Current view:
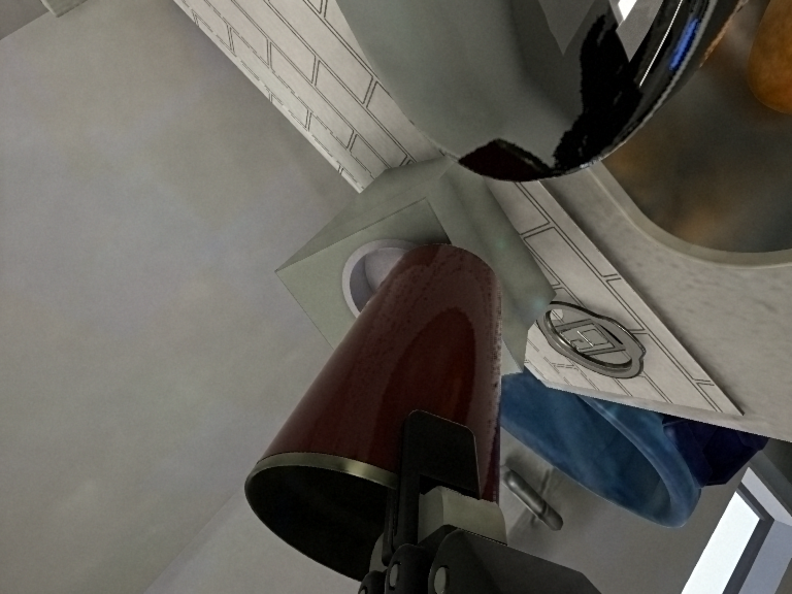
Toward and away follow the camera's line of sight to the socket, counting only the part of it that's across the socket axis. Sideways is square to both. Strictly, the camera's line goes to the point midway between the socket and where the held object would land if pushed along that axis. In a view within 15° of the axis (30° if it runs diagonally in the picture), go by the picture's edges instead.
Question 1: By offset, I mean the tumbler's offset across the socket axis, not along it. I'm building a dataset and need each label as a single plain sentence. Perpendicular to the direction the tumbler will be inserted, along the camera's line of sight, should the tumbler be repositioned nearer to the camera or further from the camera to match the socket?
It should be repositioned further from the camera.
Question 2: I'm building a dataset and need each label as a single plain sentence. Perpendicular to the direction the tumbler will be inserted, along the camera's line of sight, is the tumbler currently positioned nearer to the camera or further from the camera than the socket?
It is positioned nearer to the camera.
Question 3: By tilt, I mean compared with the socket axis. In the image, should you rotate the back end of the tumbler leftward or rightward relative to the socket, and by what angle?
Leftward, 4°
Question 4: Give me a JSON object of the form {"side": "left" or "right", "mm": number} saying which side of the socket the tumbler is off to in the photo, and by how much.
{"side": "right", "mm": 22.8}
